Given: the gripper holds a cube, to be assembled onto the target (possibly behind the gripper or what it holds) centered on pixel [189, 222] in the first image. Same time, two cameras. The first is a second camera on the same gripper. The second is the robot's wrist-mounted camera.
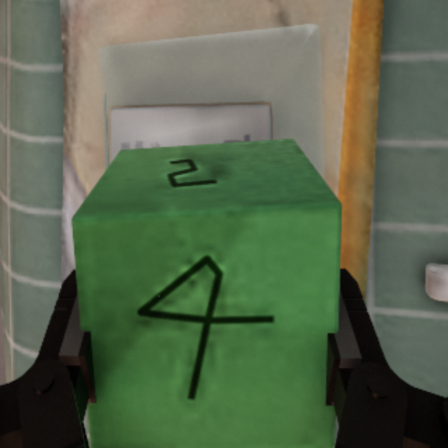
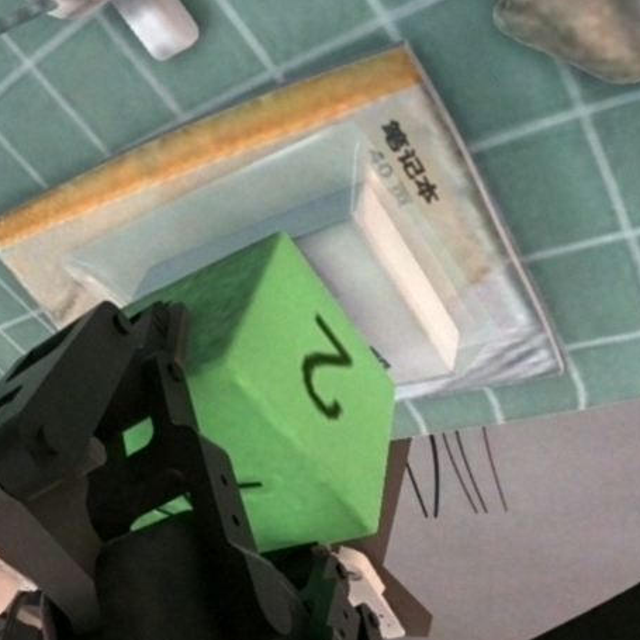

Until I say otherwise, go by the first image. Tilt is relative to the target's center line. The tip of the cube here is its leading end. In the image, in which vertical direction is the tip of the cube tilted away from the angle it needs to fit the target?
Up
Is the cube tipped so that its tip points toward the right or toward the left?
Its tip points toward the left.
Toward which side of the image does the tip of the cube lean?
Left
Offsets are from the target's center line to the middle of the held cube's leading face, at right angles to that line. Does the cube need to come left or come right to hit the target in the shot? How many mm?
Left, 10.6 mm
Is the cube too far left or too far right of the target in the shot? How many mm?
Right, 10.6 mm
